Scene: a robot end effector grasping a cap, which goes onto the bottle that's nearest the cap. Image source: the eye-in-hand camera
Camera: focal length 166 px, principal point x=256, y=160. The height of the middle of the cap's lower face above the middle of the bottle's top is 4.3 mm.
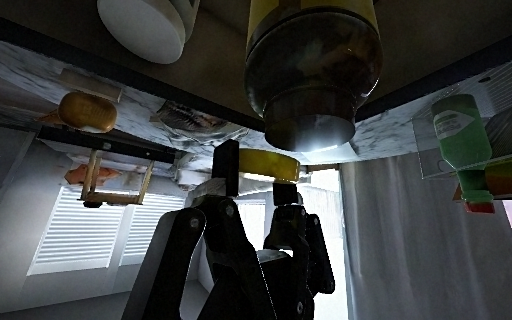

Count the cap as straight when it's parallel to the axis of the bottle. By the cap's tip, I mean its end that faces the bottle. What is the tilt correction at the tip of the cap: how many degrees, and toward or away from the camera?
5.1° away from the camera
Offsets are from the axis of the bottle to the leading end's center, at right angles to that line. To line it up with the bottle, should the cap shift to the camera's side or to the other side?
the camera's side
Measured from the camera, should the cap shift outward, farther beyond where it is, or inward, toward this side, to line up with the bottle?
Inward
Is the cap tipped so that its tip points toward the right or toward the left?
Its tip points toward the right.
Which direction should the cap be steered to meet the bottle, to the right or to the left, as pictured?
It should be steered to the right.
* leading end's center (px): x=262, y=159
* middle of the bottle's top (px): x=306, y=138
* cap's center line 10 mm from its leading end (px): x=260, y=171
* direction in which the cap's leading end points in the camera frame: [0.17, -0.97, 0.19]
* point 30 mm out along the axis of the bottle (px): x=308, y=189
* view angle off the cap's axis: 78.5 degrees
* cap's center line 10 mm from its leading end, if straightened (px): x=262, y=171
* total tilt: 8.5 degrees
